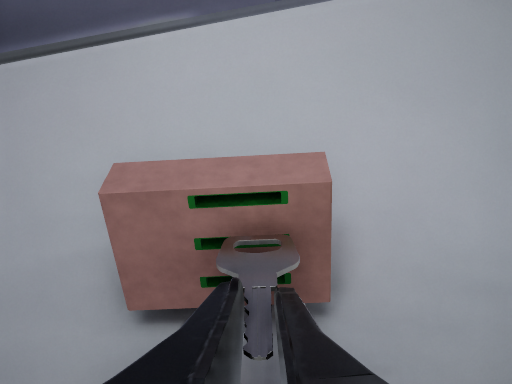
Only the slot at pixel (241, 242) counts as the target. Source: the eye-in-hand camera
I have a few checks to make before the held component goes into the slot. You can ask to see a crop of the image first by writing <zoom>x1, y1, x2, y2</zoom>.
<zoom>110, 144, 350, 384</zoom>
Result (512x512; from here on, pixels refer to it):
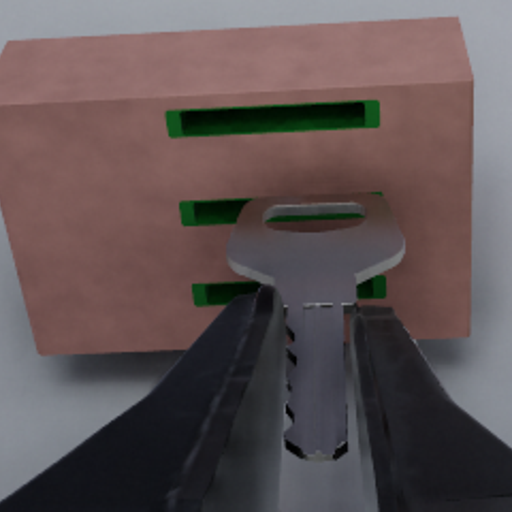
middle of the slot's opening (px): [281, 209]
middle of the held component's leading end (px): [315, 198]
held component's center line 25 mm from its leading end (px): [315, 308]
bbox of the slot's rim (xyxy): [192, 194, 369, 224]
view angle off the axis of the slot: 36 degrees
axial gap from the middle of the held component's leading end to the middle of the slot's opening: 5 mm
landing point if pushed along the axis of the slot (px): [315, 180]
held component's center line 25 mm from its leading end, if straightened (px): [314, 309]
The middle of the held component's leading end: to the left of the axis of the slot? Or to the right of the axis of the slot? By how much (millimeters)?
5 mm right
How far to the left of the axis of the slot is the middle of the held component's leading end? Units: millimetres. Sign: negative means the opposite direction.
-5
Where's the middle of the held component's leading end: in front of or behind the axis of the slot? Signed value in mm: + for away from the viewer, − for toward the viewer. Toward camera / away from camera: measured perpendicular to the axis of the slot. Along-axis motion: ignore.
-6
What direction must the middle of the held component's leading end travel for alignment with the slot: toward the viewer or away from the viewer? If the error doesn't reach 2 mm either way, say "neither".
away
